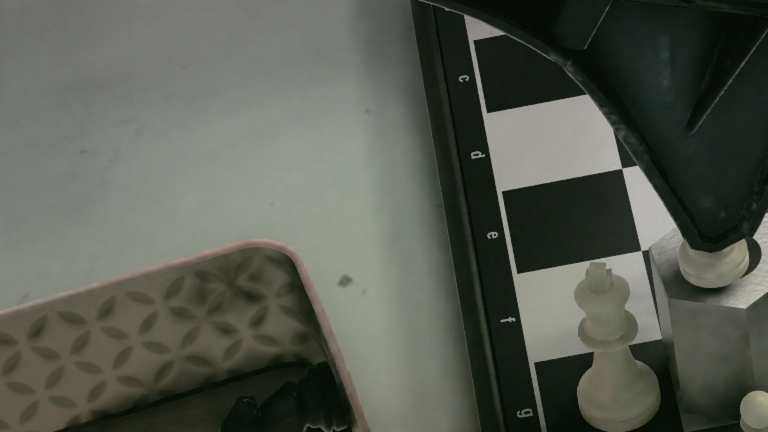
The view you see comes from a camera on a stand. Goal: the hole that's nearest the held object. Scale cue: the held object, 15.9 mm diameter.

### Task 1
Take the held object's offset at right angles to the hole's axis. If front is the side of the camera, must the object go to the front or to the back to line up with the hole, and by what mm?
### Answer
To the back, 5.2 mm.

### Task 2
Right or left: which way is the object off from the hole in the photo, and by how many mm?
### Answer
Left, 2.6 mm

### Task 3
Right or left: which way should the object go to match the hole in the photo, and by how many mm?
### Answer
Right, 2.6 mm
